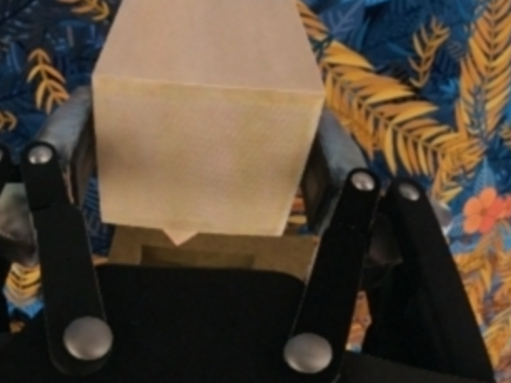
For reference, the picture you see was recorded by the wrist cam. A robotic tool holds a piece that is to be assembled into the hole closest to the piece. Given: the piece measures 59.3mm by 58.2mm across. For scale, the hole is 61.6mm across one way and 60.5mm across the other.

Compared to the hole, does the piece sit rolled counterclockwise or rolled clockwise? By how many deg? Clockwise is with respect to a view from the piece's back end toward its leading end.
Counterclockwise, 1°
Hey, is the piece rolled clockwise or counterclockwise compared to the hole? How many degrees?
Counterclockwise, 1°
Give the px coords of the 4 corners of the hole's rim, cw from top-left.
[140, 244], [254, 254], [256, 352], [121, 340]
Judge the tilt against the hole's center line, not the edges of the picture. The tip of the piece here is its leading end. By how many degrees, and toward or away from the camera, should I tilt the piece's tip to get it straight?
2 degrees, toward the camera.
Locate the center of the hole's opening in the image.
[193, 296]
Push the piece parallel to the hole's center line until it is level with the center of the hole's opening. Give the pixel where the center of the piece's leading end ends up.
[181, 294]
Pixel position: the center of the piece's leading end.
[195, 170]
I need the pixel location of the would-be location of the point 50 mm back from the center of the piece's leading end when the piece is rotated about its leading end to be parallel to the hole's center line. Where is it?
[207, 54]
